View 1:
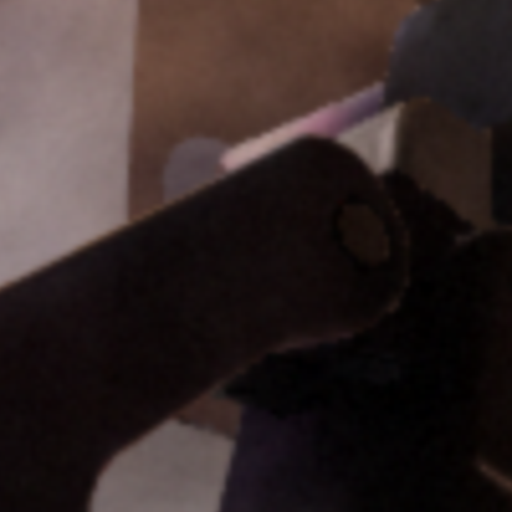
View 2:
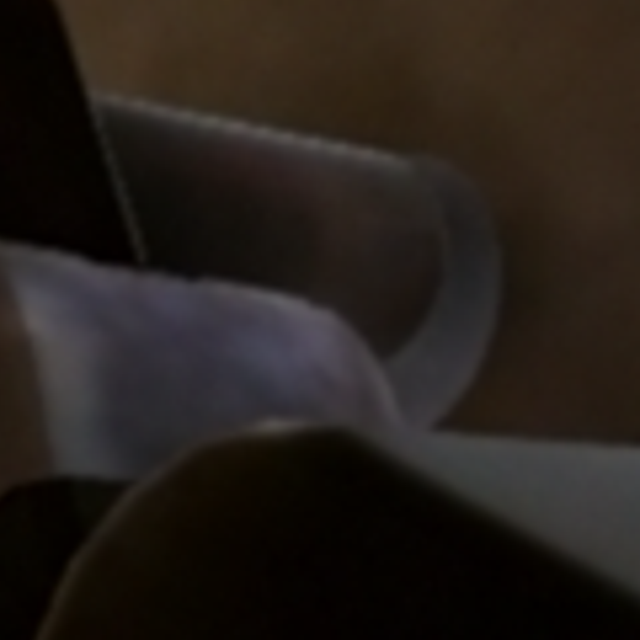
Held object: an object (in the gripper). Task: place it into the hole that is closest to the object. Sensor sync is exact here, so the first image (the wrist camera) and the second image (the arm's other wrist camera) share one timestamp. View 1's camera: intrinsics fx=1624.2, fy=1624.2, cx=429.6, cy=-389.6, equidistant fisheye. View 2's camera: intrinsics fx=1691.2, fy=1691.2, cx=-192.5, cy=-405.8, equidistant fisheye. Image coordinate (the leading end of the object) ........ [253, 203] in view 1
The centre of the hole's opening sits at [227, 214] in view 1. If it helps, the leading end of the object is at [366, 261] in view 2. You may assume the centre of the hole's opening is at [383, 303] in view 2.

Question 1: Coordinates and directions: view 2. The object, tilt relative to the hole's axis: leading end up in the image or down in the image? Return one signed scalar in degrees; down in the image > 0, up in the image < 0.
-5
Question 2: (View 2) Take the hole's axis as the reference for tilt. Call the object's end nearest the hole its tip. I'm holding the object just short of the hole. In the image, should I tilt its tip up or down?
Down
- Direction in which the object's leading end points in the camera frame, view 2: [0.85, 0.33, 0.42]
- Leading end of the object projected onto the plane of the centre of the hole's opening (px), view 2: [392, 268]
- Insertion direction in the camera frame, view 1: [-0.74, 0.56, 0.38]
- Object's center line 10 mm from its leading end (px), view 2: [259, 248]
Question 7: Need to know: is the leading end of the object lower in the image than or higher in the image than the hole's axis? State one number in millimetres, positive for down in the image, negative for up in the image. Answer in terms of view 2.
-2.4
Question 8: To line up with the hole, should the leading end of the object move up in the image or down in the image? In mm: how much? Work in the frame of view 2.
2.4 mm down
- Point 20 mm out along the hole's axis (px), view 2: [145, 244]
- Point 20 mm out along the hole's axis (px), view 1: [347, 148]
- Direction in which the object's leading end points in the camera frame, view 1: [-0.72, 0.49, 0.49]
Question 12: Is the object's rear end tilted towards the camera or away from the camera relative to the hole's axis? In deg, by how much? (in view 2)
6° towards
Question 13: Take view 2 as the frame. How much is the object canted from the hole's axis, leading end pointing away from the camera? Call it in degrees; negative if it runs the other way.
6
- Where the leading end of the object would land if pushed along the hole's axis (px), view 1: [239, 211]
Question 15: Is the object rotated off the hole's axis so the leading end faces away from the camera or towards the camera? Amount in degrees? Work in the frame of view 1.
6° away
